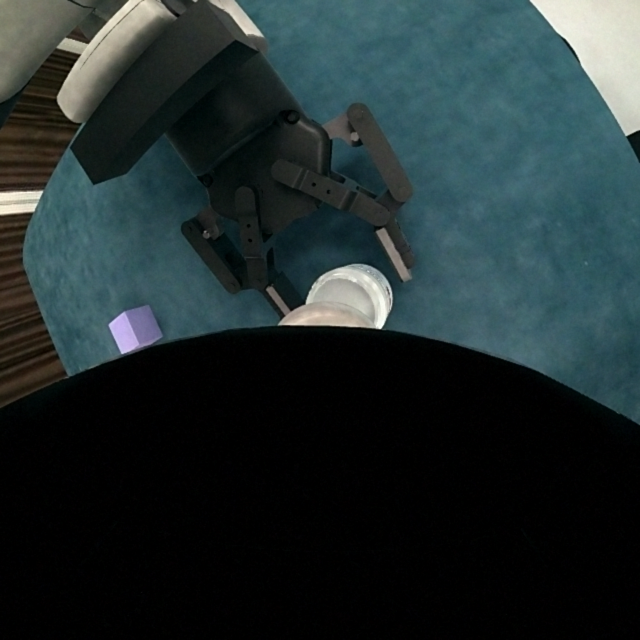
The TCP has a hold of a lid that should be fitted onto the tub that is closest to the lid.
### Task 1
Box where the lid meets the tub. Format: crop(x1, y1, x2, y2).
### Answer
crop(160, 200, 400, 440)
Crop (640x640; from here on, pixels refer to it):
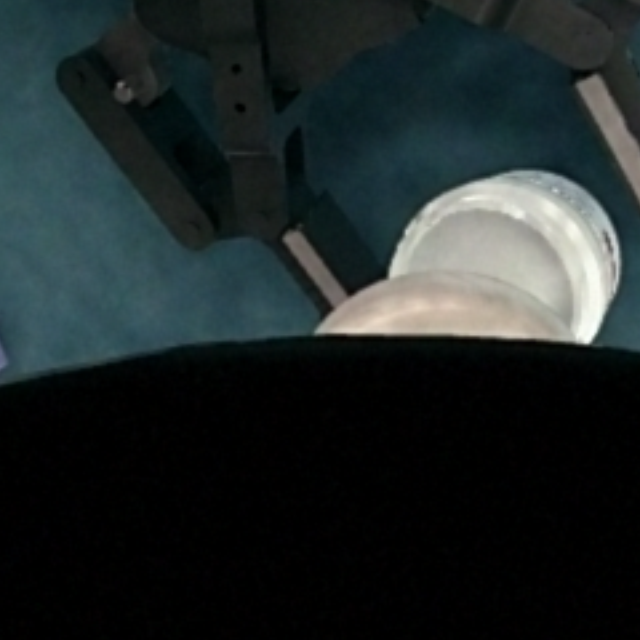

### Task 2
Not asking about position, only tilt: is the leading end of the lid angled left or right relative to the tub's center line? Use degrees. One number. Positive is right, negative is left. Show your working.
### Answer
Leading end at (443, 419)
10 mm back along its center line: (443, 444)
If it were straight, that would be at (424, 440)
The difference has a component of 18.3 px right
At about 5.7 px/mm, that's 18.3 / 5.7 = 3.2 mm
Its rear end leans asin(3.2 / 10) = 19° that way, so its leading end points left
=> -19

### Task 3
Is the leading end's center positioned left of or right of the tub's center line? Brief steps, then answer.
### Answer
Leading end at (443, 419), tub at (481, 301)
Gap along the axis ≈ 39.7 mm
Pushed straight on, it lands at (501, 354)
Its miss has a component of 21.0 px right
Scale that way ≈ 4.46 px/mm
Offset = 21.0 / 4.46 = 4.7 mm
=> Right

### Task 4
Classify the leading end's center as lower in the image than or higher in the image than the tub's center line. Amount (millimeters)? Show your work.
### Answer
Leading end at (443, 419), tub at (481, 301)
Gap along the axis ≈ 39.7 mm
Pushed straight on, it lands at (501, 354)
Its miss has a component of 51.6 px down in the image
Scale that way ≈ 4.44 px/mm
Offset = 51.6 / 4.44 = 11.6 mm
=> Lower, 11.6 mm

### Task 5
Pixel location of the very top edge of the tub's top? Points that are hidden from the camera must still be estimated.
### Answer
(483, 199)

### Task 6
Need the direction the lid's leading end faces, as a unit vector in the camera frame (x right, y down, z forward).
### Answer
[0.02, -0.32, 0.95]

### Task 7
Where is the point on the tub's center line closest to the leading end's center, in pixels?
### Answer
(418, 354)
